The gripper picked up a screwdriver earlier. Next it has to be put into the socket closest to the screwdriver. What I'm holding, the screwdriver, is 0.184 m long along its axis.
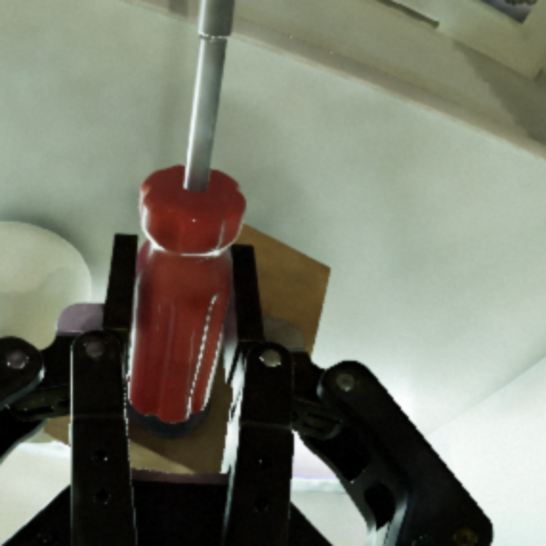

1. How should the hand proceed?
Tilt the screwdriver's tail end 12 degrees right and 14 degrees down in the image, pivoting on its leading end. Move the screwdriver 1.9 mm up in the image. Then guide it straight in.

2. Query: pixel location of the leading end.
(167,394)

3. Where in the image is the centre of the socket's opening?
(164,393)

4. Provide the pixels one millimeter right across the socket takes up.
2.6

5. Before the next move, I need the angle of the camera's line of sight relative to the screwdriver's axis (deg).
38 degrees

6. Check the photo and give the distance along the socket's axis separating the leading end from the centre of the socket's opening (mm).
4.0 mm

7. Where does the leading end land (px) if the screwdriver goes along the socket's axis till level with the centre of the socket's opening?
(163,398)

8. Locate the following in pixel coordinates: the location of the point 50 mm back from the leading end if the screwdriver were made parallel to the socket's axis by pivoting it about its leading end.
(222,327)

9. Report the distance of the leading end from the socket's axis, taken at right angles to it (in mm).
2.0 mm
